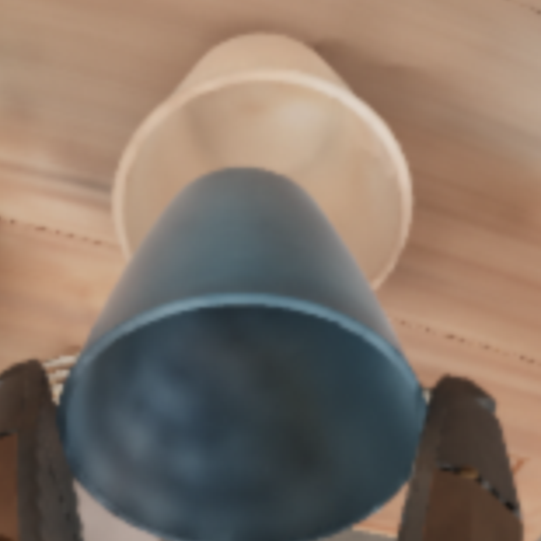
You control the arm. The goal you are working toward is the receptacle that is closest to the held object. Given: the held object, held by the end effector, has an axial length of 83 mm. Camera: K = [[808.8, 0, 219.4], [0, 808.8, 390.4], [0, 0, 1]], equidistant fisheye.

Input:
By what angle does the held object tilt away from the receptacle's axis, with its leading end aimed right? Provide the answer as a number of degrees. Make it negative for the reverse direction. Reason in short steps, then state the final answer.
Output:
Leading end at [243, 236]
50 mm back along its center line: [242, 347]
If it were straight, that would be at [240, 338]
The difference has a component of 1.5 px right
At about 4.08 px/mm, that's 1.5 / 4.08 = 0.4 mm
Its rear end leans asin(0.4 / 50) = 0° that way
So: 0
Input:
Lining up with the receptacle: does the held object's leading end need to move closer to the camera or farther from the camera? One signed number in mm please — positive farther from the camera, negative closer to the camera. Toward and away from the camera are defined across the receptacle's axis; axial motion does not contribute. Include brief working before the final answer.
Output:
Leading end at [243, 236], receptacle at [262, 216]
Gap along the axis ≈ 3.0 mm
Pushed straight in, it lands at [243, 231]
Its miss has a component of 15.1 px farther from the camera
Scale that way ≈ 2.94 px/mm
Offset = 15.1 / 2.94 = 5.1 mm
So: -5.1
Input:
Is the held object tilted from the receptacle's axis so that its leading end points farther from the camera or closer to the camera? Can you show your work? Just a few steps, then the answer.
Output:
Leading end at [243, 236]
50 mm back along its center line: [242, 347]
If it were straight, that would be at [240, 338]
The difference has a component of 8.4 px farther from the camera
At about 3.23 px/mm, that's 8.4 / 3.23 = 2.6 mm
Its rear end leans asin(2.6 / 50) = 3° that way, so its leading end points closer to the camera
So: closer
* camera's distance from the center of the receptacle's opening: 23.9 cm
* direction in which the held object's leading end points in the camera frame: [0.03, -0.69, 0.72]
